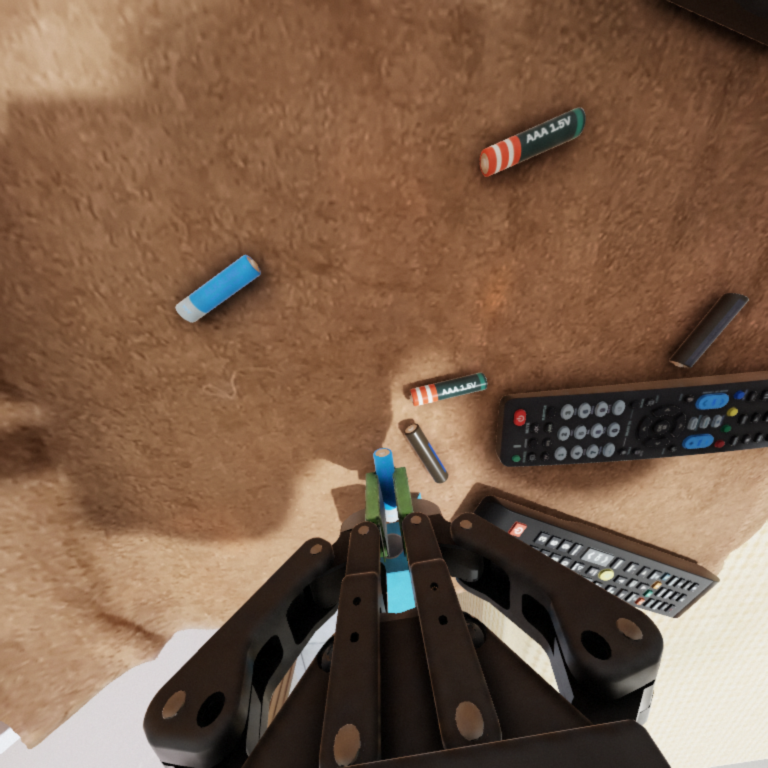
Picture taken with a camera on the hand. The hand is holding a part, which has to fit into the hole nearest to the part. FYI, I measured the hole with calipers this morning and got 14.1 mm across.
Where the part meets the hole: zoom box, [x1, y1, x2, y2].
[320, 430, 480, 590]
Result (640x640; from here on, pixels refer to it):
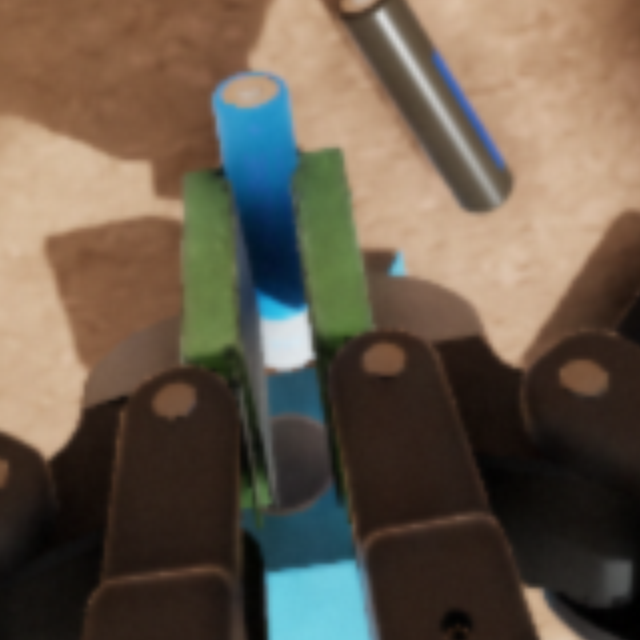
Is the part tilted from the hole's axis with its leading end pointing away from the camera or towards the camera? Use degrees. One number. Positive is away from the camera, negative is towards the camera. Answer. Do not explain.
-1
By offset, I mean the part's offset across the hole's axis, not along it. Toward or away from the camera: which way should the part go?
Toward the camera
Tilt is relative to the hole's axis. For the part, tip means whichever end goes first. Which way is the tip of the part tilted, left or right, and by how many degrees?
Left, 4 degrees
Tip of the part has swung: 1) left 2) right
1
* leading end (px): [287, 343]
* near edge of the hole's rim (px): [295, 507]
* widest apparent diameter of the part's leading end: 70 px
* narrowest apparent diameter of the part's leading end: 54 px
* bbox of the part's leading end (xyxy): [252, 316, 322, 371]
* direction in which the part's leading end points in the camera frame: [0.13, 0.94, 0.30]
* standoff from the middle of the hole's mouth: 1.08 cm
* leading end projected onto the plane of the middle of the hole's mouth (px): [300, 397]
